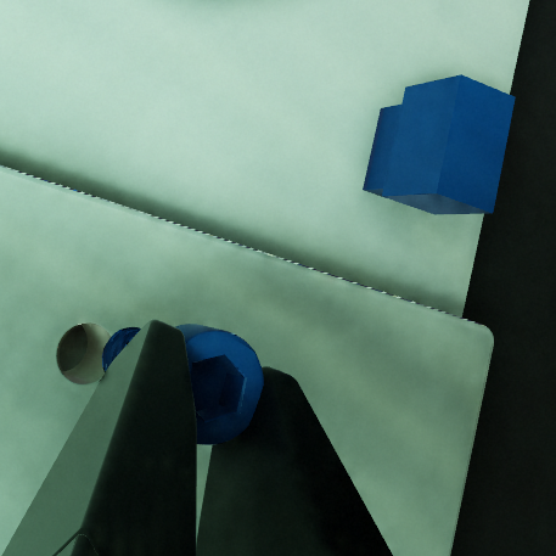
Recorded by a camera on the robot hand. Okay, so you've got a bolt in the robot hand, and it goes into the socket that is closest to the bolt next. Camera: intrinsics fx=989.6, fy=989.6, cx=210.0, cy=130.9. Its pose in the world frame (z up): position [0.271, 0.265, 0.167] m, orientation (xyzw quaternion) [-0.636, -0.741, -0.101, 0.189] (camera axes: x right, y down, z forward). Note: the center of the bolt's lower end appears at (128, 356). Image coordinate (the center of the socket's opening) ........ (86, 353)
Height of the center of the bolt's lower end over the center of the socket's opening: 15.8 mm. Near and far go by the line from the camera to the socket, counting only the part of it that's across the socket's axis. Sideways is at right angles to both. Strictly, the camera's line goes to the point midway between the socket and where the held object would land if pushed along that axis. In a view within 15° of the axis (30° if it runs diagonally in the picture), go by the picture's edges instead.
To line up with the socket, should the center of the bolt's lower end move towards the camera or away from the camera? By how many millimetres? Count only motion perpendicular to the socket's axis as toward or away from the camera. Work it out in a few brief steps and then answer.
Leading end at (128, 356), socket at (86, 353)
Gap along the axis ≈ 15.8 mm
Pushed straight in, it lands at (93, 344)
Its miss has a component of 3.6 px away from the camera
Scale that way ≈ 6.26 px/mm
Offset = 3.6 / 6.26 = 0.6 mm
Answer: 0.6 mm towards

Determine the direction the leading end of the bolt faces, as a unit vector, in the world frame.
[-0.01, -0.01, -1.00]

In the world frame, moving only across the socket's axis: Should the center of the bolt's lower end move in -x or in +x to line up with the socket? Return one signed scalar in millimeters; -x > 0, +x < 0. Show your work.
Move down in the image ≈ 1.6 mm, along [0.97, -0.24, 0.00]
Move away from the camera ≈ -0.6 mm, along [0.24, 0.97, 0.00]
x: 1.6 × 0.97 + -0.6 × 0.24 = 1.4 mm
Answer: -1.4

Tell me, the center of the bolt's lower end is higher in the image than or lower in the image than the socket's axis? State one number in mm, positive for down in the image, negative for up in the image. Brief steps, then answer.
Leading end at (128, 356), socket at (86, 353)
Gap along the axis ≈ 15.8 mm
Pushed straight in, it lands at (93, 344)
Its miss has a component of 11.1 px up in the image
Scale that way ≈ 6.79 px/mm
Offset = 11.1 / 6.79 = 1.6 mm
Answer: -1.6

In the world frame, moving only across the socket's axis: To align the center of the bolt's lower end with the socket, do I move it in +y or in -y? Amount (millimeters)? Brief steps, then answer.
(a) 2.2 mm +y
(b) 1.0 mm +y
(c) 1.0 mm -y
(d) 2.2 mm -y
Move down in the image ≈ 1.6 mm, along [0.97, -0.24, 0.00]
Move away from the camera ≈ -0.6 mm, along [0.24, 0.97, 0.00]
y: 1.6 × -0.24 + -0.6 × 0.97 = -1.0 mm
Answer: c

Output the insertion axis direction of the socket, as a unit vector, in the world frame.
[0.00, 0.00, -1.00]

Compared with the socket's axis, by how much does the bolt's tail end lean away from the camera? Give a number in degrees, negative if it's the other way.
+1
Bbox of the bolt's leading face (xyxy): [100, 326, 155, 386]
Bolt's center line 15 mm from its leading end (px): (169, 371)
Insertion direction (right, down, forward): [-0.41, 0.09, 0.91]
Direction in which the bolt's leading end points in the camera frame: [-0.42, 0.08, 0.91]
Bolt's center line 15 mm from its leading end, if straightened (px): (169, 370)
